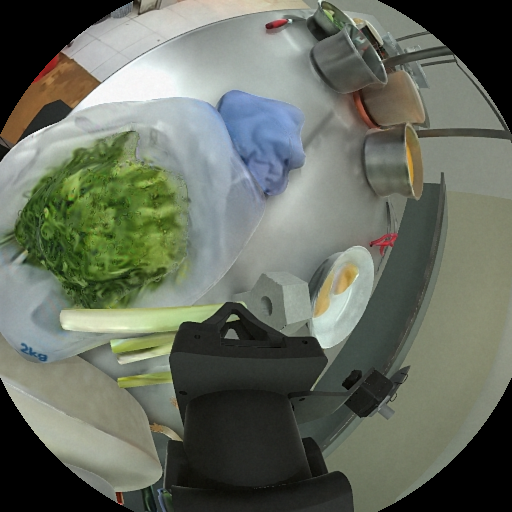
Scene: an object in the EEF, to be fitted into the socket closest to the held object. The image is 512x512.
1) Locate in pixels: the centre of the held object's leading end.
(244, 309)
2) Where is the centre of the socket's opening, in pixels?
(266, 306)
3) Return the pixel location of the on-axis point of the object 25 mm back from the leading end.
(219, 312)
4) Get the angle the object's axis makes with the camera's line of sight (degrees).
65
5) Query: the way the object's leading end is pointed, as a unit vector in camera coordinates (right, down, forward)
[0.87, 0.00, 0.49]
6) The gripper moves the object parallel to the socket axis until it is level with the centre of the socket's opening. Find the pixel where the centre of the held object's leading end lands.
(267, 306)
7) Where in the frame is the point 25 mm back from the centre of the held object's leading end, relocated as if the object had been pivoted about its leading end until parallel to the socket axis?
(219, 312)
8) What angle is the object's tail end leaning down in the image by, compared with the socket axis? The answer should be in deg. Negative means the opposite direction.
0
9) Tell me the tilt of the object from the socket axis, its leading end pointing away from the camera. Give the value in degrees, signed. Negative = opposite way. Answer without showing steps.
-2
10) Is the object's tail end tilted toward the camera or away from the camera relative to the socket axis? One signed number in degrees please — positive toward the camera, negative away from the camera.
-2
